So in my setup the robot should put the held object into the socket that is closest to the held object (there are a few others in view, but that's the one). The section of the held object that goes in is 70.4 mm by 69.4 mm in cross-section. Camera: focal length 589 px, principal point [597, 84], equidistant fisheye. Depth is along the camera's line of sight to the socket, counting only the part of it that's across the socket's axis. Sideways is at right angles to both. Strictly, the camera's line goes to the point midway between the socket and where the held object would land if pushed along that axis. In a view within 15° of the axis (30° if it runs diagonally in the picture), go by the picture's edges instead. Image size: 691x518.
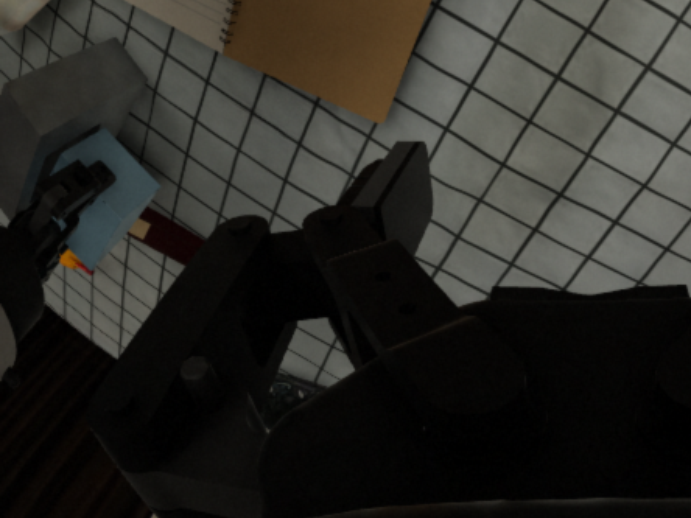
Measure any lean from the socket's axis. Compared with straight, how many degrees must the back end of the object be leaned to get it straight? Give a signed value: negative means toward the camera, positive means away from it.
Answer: -3°
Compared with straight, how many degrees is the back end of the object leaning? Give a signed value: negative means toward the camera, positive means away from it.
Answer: +3°
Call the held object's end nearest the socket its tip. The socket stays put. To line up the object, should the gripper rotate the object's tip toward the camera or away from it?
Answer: Rotate the tip 3° away from the camera.
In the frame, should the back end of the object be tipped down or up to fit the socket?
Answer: down
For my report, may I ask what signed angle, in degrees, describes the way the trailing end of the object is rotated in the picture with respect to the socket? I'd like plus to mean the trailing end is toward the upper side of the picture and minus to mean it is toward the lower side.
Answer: +3°
